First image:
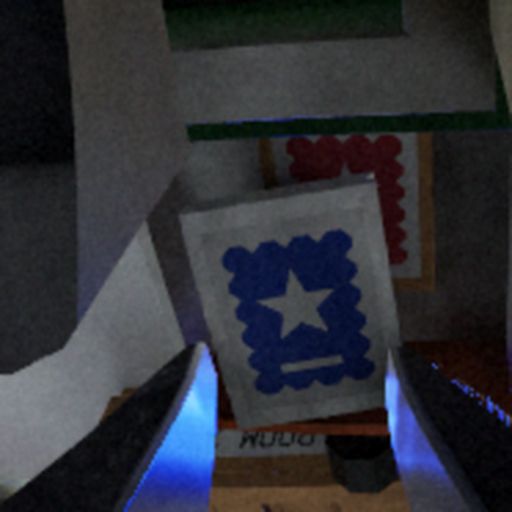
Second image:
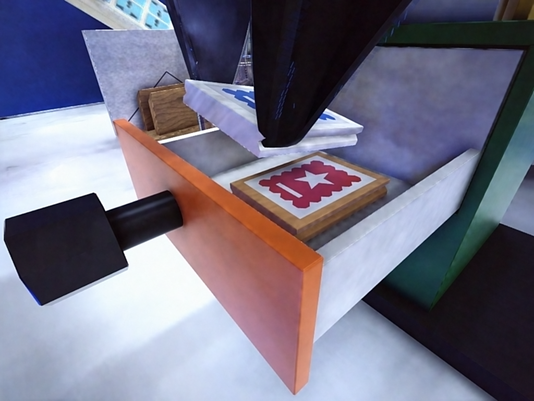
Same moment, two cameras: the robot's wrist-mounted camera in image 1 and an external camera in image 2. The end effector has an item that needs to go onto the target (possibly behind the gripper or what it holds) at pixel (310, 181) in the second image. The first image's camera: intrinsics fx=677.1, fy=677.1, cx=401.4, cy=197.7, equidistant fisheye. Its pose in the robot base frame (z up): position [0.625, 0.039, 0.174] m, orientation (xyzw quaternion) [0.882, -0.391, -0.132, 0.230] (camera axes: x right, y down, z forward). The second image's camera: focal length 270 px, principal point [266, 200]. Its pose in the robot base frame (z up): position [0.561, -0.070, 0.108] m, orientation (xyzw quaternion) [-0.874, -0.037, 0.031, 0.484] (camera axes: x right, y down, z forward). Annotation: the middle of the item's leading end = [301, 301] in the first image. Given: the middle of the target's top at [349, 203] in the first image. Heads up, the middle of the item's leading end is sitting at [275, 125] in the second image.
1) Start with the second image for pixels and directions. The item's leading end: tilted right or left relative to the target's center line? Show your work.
Leading end at [275, 125]
10 mm back along its center line: [286, 89]
If it were straight, that would be at [275, 88]
The difference has a component of 10.8 px right
At about 3.74 px/mm, that's 10.8 / 3.74 = 2.9 mm
Its back end leans asin(2.9 / 10) = 17° that way, so its leading end points left
Answer: left
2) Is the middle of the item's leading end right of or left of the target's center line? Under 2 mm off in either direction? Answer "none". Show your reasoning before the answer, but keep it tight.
Leading end at [275, 125], target at [310, 181]
Gap along the axis ≈ 18.0 mm
Pushed straight on, it lands at [275, 181]
Its miss has a component of 34.9 px left
Scale that way ≈ 3.13 px/mm
Offset = 34.9 / 3.13 = 11.2 mm
Answer: left
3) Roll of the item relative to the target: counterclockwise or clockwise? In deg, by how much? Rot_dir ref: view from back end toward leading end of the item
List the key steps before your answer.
Across its leading end, its midline runs from [242, 105] to [316, 150]
Matched to the target, that would run from [246, 105] to [313, 151]
So it's rolled about 6° counterclockwise
Answer: 6° counterclockwise
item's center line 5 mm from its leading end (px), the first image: [300, 314]
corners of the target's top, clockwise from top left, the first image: [253, 101], [434, 98], [435, 293], [280, 290]
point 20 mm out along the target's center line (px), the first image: [335, 268]
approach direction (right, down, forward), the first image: [0.05, -0.51, 0.86]
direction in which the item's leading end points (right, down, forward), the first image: [-0.13, -0.30, 0.95]
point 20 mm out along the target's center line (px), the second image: [315, 118]
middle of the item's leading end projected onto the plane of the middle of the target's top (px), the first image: [317, 242]
